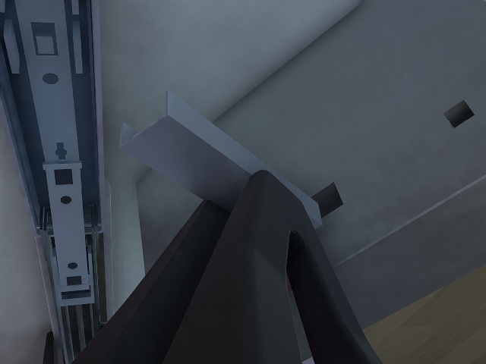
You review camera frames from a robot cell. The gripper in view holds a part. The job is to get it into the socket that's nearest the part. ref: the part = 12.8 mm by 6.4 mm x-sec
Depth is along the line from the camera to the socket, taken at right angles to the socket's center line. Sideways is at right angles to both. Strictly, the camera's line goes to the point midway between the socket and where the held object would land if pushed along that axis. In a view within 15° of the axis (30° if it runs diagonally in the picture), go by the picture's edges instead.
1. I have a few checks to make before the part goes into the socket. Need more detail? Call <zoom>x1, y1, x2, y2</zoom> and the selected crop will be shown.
<zoom>110, 80, 360, 330</zoom>
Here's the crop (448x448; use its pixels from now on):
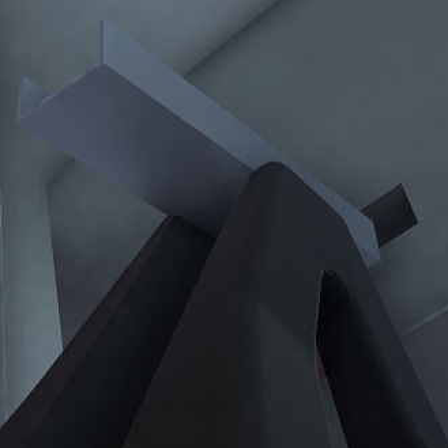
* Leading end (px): (337, 260)
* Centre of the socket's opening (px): (369, 229)
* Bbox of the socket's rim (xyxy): [323, 183, 418, 275]
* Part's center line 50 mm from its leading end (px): (66, 75)
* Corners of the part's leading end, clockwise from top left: (297, 259), (373, 221), (381, 261), (302, 298)
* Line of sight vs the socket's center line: 41°
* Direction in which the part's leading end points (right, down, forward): [0.63, 0.44, 0.64]
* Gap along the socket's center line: 4.3 mm
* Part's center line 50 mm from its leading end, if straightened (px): (66, 83)
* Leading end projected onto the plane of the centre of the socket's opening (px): (354, 271)
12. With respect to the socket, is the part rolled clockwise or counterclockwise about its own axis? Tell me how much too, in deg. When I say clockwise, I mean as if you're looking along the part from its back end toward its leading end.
Clockwise, 8°
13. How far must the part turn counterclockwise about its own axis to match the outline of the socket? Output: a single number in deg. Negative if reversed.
8
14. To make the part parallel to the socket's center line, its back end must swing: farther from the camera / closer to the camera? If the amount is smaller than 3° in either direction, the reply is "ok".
ok
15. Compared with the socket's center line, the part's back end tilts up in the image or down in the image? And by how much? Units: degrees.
Up, 1°
